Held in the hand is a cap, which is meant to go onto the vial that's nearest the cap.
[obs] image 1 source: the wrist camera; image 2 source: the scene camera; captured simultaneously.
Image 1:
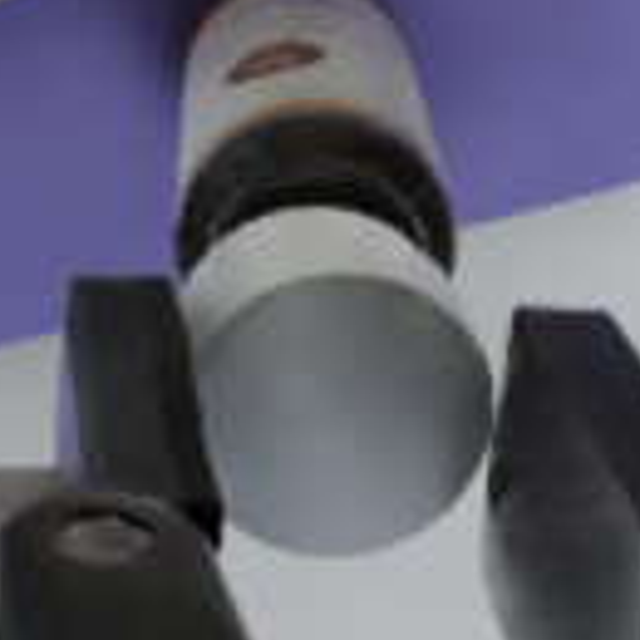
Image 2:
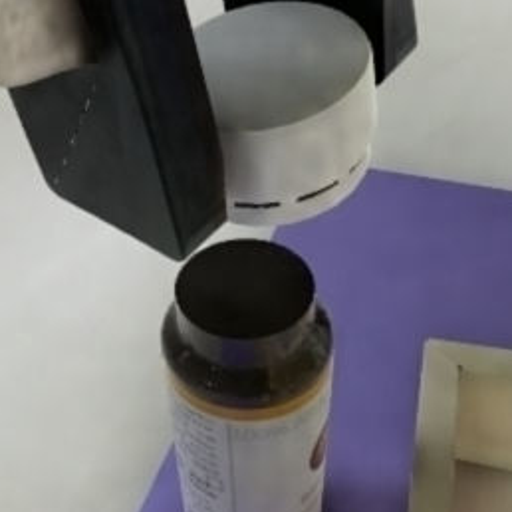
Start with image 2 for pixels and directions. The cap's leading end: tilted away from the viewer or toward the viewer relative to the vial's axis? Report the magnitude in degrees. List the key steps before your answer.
Leading end at [272, 159]
10 mm back along its center line: [263, 88]
If it were straight, that would be at [271, 83]
The difference has a component of 3.4 px toward the viewer
At about 5.55 px/mm, that's 3.4 / 5.55 = 0.6 mm
Its tail end leans asin(0.6 / 10) = 3° that way, so its leading end points away from the viewer
Final answer: 3° away
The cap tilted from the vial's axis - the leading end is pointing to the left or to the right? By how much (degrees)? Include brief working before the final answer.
Leading end at [272, 159]
10 mm back along its center line: [263, 88]
If it were straight, that would be at [271, 83]
The difference has a component of 8.7 px to the left
At about 9.96 px/mm, that's 8.7 / 9.96 = 0.9 mm
Its tail end leans asin(0.9 / 10) = 5° that way, so its leading end points to the right
Final answer: 5° right
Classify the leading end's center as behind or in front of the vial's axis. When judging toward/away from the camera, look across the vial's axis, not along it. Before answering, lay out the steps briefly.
Image 2: leading end at [272, 159], vial at [243, 286]
Image 1: leading end at [310, 340], vial at [319, 286]
Let g be the gap along the axis, d the offset away from image 2's camera, and s the offset to the right in image 2
s ≈ 3.8 mm
In image 2 it looks 14.0 mm out along the axis: 0.68 g + 0.73 d - 0.02 s = 14.0
In image 1 it looks -1.0 mm across the axis (right is positive): -0.87 d - 0.49 s = -1.0
Solving: g = 21.8 mm, d = -1.0 mm
Final answer: In front
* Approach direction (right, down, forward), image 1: [0.11, -0.25, 0.96]
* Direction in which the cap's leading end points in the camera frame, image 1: [0.01, -0.28, 0.96]
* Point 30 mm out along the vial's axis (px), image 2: [234, 95]
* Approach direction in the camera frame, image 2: [0.18, 0.68, 0.71]
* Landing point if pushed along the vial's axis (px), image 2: [273, 290]
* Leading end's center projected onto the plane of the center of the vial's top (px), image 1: [302, 243]
